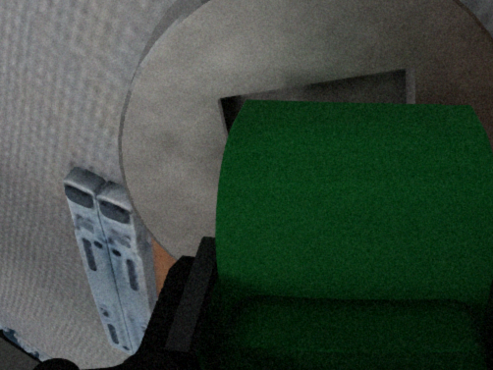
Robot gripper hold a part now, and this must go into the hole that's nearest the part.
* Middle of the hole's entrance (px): (327, 165)
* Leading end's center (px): (355, 201)
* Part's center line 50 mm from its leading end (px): (355, 324)
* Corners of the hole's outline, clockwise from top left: (217, 98), (414, 66), (415, 215), (251, 246)
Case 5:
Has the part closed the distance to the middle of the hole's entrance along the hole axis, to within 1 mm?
No
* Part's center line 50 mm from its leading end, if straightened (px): (406, 337)
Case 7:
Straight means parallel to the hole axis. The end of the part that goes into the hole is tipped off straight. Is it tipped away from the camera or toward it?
away
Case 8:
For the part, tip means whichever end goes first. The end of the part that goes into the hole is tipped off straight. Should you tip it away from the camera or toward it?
toward
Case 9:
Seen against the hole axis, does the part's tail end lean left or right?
Left
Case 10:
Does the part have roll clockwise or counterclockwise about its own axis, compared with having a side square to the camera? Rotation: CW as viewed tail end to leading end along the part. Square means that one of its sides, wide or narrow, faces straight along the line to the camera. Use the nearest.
Clockwise
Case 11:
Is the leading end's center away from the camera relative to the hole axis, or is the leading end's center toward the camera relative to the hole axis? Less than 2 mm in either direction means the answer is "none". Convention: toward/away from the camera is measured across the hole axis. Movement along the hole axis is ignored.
Toward
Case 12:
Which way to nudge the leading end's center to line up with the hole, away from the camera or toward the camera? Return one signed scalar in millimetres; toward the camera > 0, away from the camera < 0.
-4.7
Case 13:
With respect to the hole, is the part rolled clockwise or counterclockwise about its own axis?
Clockwise
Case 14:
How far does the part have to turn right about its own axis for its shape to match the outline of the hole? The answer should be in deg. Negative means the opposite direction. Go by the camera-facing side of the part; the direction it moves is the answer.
-6
